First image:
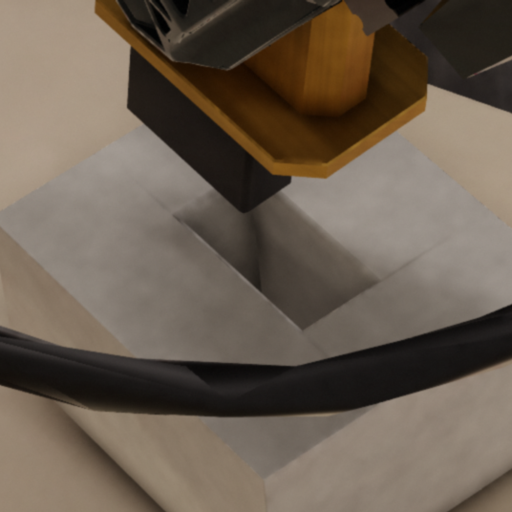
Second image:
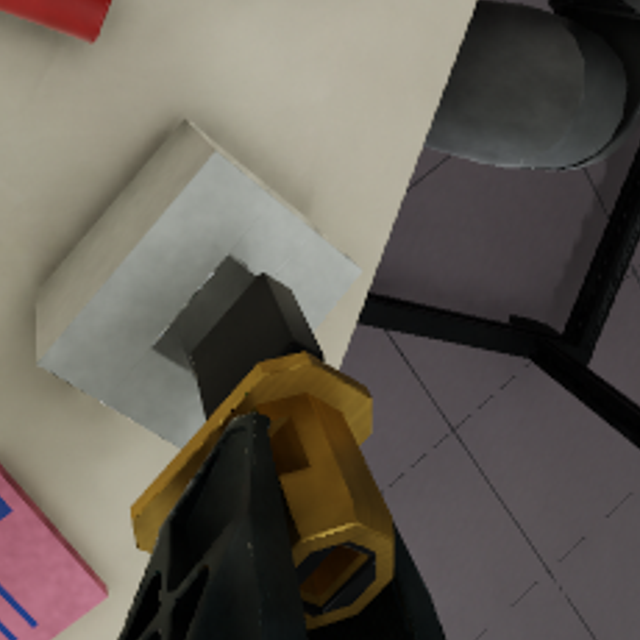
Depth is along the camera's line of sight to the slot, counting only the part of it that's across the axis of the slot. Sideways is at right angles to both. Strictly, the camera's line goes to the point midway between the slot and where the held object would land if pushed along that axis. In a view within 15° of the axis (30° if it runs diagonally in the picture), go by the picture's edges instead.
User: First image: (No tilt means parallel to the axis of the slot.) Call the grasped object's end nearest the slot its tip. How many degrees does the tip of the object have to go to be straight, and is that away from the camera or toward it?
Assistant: 5.8°, toward the camera
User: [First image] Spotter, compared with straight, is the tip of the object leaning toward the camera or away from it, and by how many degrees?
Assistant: Away from the camera, 5.8°
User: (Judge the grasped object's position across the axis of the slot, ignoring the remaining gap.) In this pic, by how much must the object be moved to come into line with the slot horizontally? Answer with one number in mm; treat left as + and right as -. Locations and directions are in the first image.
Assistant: -8.0 mm
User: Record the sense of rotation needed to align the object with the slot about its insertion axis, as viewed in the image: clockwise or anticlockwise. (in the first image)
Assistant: clockwise
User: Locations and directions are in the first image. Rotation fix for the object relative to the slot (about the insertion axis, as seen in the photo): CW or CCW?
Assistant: CW
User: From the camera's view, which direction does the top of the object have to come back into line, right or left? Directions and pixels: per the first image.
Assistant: Left
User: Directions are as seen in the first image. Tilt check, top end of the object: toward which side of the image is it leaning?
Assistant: Right
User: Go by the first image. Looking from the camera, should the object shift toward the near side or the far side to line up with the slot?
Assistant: Near side
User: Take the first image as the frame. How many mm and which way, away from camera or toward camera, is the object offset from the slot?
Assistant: 3.9 mm away from the camera.
